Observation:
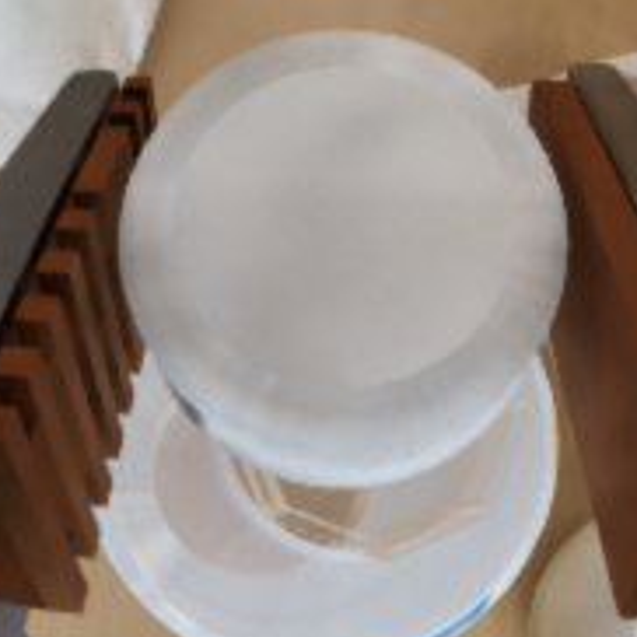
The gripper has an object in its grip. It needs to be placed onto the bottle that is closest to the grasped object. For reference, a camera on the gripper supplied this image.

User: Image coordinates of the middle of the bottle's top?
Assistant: (384, 410)

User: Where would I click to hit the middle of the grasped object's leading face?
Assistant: (342, 292)

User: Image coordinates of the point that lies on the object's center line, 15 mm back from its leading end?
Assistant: (343, 228)

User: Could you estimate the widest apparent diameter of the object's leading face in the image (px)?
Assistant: 387 px

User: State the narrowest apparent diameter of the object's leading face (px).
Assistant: 368 px

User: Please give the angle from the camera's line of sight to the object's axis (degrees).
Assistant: 15°

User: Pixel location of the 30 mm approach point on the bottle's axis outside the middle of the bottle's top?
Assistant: (505, 343)

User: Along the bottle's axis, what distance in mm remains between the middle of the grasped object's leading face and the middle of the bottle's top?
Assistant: Unclear when looking along the axis: about 2 to 13 mm. A look from the side would help.

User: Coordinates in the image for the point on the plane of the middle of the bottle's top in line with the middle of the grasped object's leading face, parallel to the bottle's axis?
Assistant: (335, 303)

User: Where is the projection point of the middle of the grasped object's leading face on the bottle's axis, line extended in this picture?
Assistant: (394, 405)

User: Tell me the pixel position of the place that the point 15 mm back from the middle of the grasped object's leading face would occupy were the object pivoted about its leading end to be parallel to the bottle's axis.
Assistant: (378, 235)

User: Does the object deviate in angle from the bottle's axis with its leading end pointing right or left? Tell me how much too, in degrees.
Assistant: right, 8°

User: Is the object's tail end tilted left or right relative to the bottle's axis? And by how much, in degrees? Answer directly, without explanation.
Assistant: left, 8°

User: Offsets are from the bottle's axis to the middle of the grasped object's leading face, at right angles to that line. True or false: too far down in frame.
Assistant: False

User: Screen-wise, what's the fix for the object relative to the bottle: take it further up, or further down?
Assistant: Take it further down on the screen.

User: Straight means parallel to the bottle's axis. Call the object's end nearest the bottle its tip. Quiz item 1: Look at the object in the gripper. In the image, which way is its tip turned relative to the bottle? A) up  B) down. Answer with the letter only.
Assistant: B

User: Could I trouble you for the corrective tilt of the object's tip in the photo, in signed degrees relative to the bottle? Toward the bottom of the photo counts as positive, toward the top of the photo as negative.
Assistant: -2°
